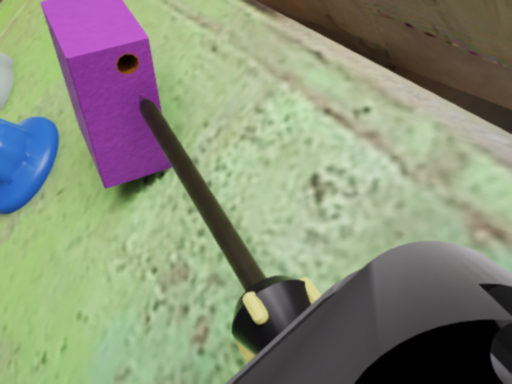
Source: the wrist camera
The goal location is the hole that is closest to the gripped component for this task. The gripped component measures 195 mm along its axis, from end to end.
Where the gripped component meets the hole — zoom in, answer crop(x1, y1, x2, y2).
crop(80, 40, 190, 150)
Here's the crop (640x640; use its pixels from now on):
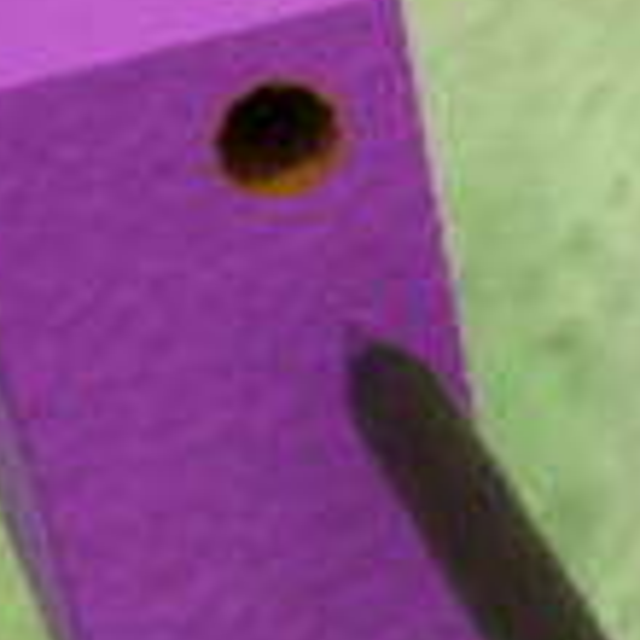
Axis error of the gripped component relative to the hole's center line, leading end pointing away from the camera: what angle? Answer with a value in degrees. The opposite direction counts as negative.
1
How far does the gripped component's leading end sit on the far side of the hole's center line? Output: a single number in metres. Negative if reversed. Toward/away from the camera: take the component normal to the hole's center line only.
0.008
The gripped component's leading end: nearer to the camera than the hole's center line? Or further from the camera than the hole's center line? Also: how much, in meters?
Further, 0.008 m
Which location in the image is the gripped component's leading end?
(344, 316)
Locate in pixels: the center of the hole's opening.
(277, 139)
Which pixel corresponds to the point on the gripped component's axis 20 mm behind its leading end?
(452, 492)
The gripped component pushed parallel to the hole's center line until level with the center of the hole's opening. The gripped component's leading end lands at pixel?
(310, 258)
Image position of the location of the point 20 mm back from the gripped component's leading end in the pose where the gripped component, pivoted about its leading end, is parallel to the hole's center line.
(451, 498)
